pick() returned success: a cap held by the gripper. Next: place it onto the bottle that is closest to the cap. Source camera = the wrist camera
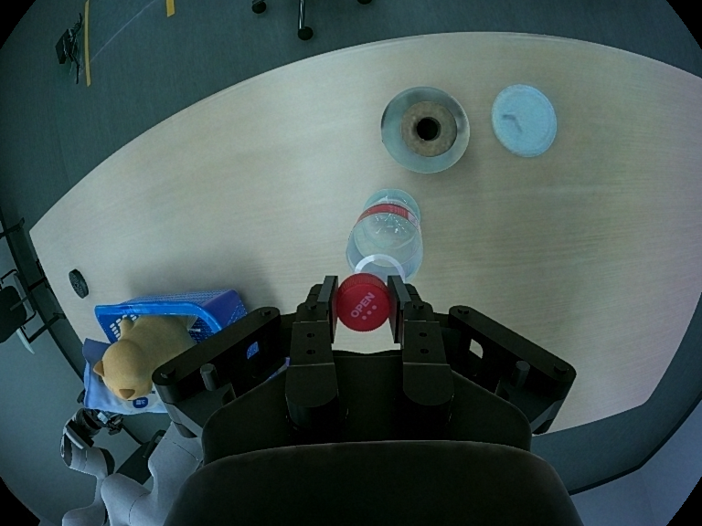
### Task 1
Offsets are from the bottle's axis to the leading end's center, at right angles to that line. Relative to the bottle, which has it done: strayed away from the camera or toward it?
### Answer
away

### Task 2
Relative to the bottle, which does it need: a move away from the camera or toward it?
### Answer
toward

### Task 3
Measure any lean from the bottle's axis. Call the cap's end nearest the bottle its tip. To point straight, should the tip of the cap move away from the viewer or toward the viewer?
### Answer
toward

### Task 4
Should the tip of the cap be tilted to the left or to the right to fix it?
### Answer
The tip should be tilted to the right.

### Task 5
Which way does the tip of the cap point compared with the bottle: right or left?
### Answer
Left

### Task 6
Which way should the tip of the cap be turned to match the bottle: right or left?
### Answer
Right

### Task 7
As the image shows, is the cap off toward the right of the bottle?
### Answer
No
